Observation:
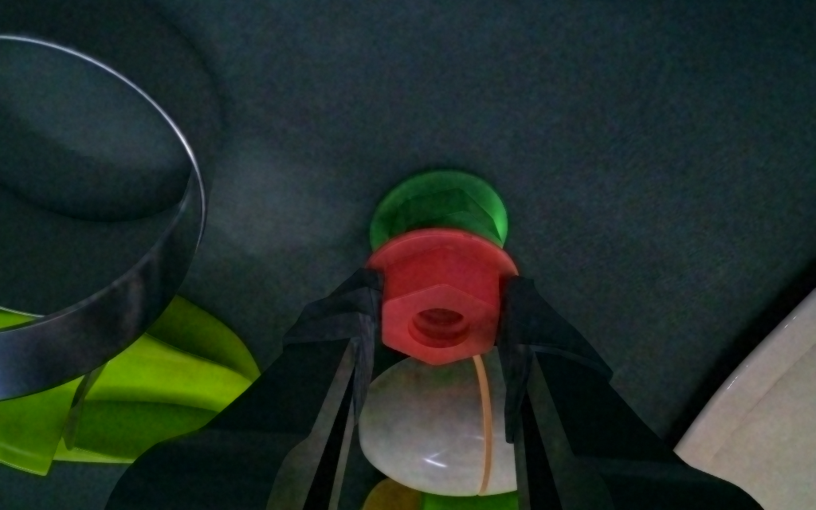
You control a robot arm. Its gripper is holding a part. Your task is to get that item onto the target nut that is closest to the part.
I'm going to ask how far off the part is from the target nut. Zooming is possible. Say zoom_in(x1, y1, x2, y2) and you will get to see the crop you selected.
zoom_in(330, 130, 590, 390)
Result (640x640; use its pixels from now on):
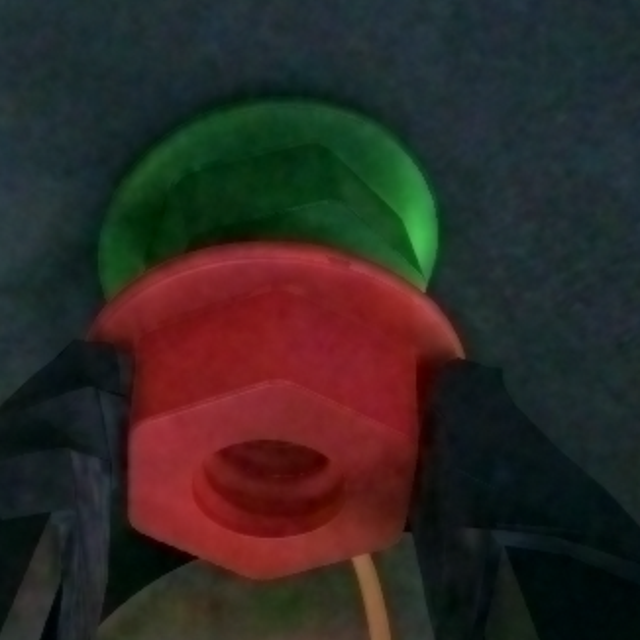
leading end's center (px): (272, 375)
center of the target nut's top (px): (289, 319)
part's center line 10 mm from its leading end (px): (269, 461)
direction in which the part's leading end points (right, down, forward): [0.06, -0.71, 0.70]
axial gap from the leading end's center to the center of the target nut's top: 9.3 mm
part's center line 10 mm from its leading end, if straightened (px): (290, 446)
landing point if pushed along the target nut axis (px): (257, 314)
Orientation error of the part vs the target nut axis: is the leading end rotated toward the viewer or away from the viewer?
toward
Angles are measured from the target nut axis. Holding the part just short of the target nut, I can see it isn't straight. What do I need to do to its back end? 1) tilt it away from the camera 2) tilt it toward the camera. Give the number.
2
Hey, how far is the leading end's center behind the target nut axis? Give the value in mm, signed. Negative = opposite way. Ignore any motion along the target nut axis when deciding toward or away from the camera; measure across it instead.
-1.5
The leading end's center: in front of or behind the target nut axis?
in front
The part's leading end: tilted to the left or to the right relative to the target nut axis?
right
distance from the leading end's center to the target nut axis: 3.2 mm
